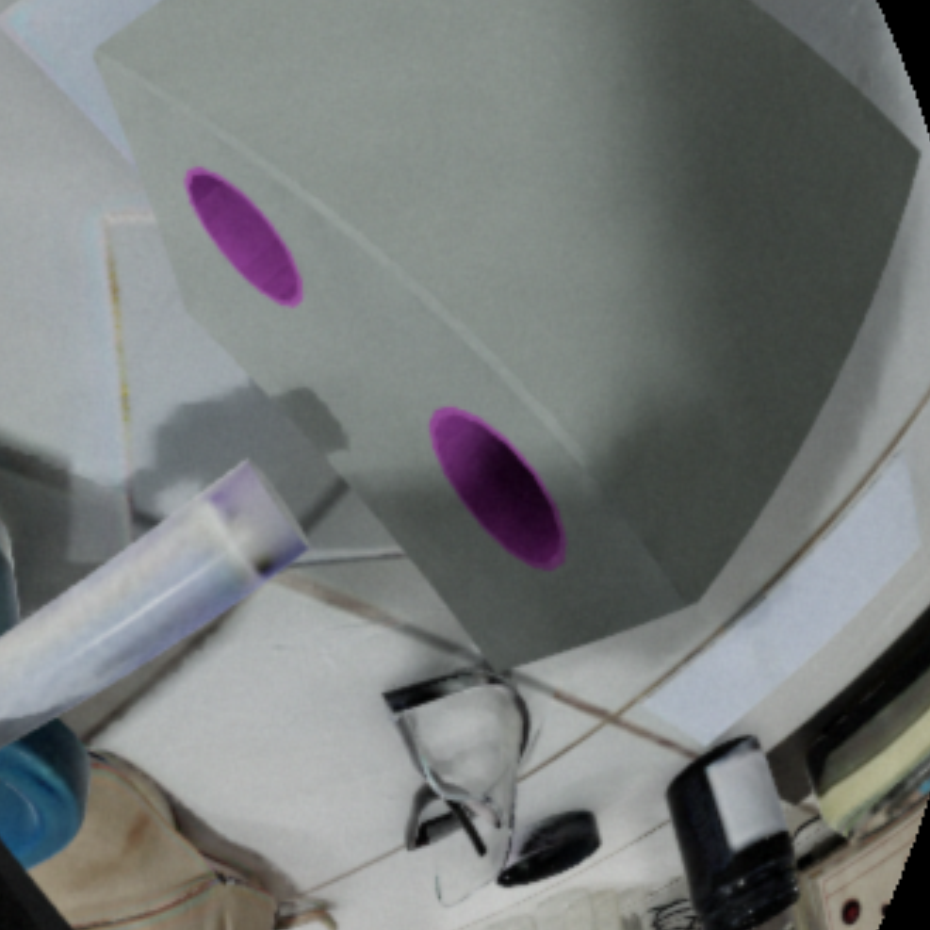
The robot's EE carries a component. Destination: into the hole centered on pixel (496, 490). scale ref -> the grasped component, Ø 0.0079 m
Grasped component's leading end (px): (279, 502)
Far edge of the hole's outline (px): (468, 506)
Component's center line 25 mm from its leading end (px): (18, 682)
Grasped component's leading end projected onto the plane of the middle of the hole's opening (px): (398, 397)

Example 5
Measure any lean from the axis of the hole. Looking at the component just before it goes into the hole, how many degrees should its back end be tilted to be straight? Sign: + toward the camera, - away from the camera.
+14.2°

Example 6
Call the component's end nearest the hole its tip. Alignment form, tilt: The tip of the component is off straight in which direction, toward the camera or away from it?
The tip is off straight by 14.2° toward the camera.

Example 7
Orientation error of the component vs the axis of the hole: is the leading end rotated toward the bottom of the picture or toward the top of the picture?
Down

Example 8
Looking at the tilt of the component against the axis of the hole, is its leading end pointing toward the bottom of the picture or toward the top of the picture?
Down

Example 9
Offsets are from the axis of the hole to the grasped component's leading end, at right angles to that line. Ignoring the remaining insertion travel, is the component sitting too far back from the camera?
Yes.

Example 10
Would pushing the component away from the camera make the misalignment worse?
Yes
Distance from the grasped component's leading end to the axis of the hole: 10.1 mm
